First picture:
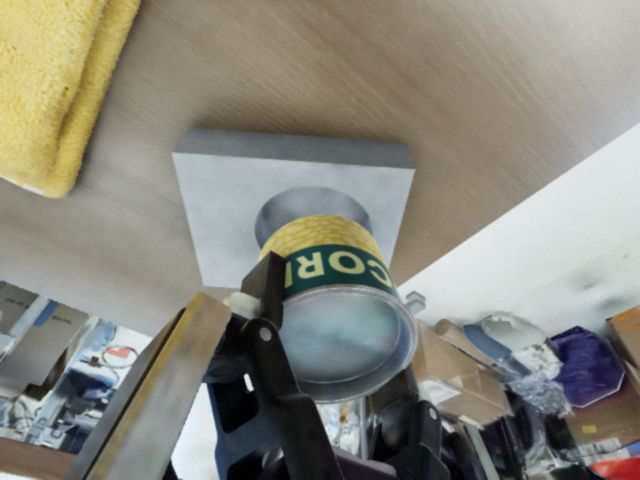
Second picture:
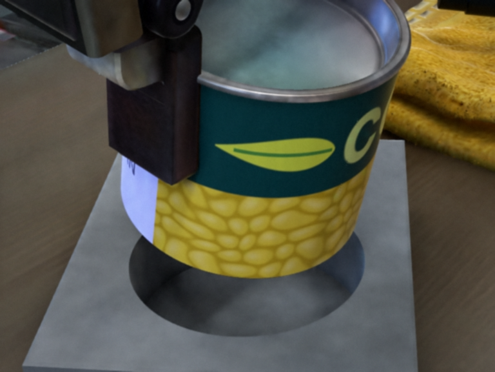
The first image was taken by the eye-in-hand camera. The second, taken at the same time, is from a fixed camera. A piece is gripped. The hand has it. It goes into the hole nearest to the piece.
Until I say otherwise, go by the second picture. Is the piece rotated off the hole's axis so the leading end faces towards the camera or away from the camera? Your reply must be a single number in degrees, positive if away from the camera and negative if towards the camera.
9
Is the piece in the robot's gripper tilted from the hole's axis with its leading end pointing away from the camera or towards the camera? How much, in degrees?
Away, 9 degrees
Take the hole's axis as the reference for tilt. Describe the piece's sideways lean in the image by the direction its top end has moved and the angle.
Right, 9°
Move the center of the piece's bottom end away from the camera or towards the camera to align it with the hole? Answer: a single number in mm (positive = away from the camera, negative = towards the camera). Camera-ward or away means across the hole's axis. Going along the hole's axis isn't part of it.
5
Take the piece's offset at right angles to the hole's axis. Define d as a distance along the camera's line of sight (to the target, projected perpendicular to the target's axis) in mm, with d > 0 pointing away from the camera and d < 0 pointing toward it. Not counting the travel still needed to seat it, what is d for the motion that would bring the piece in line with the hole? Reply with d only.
5
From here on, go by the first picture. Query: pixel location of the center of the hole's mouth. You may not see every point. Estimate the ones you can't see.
(313, 235)
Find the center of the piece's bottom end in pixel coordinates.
(319, 268)
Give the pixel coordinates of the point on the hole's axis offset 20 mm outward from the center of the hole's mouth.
(311, 260)
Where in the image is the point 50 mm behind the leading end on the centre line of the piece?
(333, 341)
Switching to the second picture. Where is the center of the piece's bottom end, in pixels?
(240, 192)
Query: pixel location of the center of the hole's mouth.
(246, 257)
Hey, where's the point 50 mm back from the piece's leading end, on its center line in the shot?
(266, 33)
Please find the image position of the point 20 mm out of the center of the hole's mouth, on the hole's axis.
(243, 199)
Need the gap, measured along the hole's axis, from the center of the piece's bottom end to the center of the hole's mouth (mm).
25 mm
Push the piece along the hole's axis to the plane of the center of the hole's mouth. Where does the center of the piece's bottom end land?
(244, 267)
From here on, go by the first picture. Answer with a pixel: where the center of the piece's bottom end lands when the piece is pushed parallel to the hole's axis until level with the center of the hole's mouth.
(321, 236)
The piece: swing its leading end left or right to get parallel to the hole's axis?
Right
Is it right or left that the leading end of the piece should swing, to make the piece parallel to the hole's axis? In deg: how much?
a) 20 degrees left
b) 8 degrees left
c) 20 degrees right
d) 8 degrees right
d
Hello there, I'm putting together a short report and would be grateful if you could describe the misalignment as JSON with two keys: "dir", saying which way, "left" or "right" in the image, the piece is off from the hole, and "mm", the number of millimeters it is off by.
{"dir": "right", "mm": 5}
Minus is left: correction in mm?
-5 mm
